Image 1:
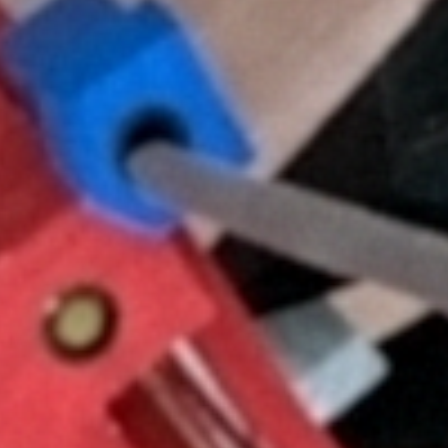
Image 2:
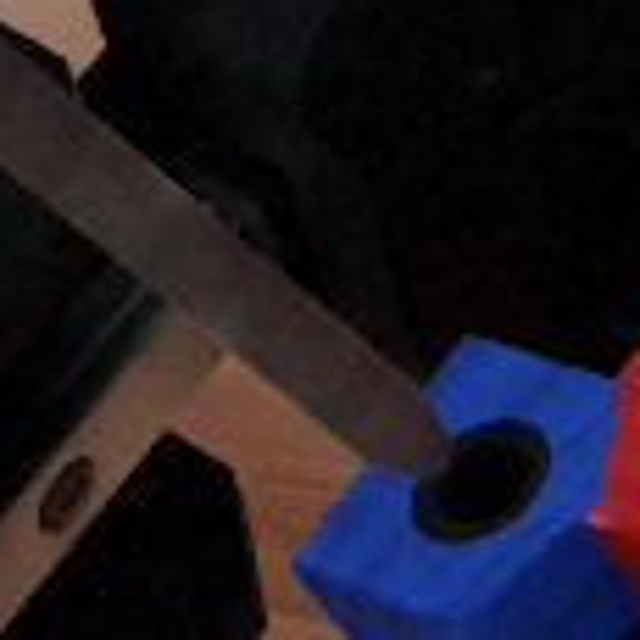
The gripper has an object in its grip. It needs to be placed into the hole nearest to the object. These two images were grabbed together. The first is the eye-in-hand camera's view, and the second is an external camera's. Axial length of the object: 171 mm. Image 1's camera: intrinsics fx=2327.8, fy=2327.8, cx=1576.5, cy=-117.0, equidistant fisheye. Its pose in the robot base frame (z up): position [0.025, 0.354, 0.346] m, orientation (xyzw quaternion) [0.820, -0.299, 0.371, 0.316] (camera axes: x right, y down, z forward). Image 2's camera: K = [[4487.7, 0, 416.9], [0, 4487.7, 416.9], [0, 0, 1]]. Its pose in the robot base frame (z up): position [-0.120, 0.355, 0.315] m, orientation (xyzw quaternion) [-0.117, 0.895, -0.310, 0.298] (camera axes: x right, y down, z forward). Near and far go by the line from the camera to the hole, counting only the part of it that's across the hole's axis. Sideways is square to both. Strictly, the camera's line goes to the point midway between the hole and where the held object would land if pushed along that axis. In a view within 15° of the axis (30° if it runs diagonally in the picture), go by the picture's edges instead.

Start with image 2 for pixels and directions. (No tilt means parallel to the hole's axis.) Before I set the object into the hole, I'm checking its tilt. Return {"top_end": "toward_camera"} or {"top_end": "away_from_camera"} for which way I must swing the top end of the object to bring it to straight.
{"top_end": "toward_camera"}
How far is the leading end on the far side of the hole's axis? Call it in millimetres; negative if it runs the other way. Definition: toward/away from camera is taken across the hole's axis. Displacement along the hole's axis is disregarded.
-3
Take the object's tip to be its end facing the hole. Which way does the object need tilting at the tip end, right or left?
Left
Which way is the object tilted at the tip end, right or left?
Right
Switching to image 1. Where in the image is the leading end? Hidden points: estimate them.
[139, 164]
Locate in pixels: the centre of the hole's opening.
[151, 145]
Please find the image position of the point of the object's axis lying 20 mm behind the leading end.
[252, 207]
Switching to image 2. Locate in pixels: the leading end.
[440, 464]
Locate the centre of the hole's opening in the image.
[479, 481]
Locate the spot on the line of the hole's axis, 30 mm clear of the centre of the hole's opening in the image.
[186, 81]
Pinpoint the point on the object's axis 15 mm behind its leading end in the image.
[232, 292]
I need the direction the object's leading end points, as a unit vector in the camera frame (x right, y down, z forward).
[0.66, 0.55, 0.51]
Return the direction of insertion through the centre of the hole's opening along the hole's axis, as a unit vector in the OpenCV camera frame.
[0.46, 0.62, 0.63]
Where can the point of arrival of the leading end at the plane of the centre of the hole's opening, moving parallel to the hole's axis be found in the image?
[484, 524]
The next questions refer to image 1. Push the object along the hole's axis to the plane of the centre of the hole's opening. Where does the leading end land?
[119, 142]
